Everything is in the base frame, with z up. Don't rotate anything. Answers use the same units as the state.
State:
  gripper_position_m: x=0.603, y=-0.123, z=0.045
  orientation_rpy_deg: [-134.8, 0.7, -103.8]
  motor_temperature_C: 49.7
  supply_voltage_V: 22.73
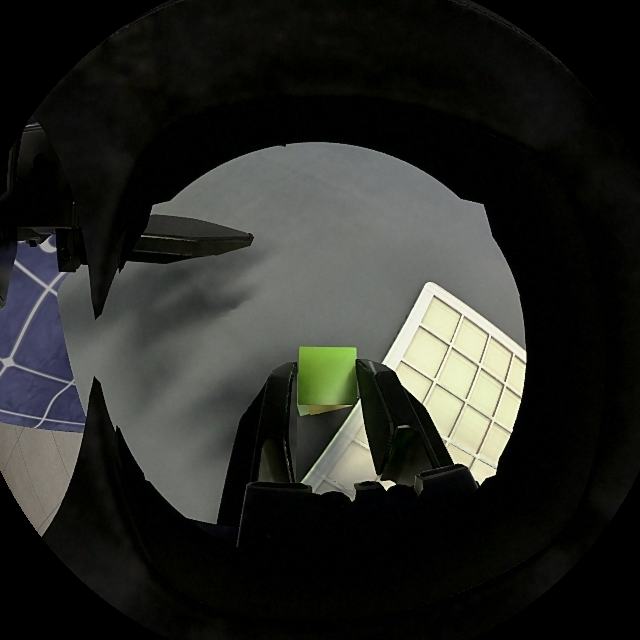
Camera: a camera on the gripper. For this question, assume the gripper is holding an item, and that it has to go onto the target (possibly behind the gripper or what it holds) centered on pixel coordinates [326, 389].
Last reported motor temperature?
49.7 C
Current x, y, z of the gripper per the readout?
x=0.603, y=-0.123, z=0.045
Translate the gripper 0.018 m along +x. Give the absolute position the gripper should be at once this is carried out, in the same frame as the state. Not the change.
x=0.621, y=-0.123, z=0.045
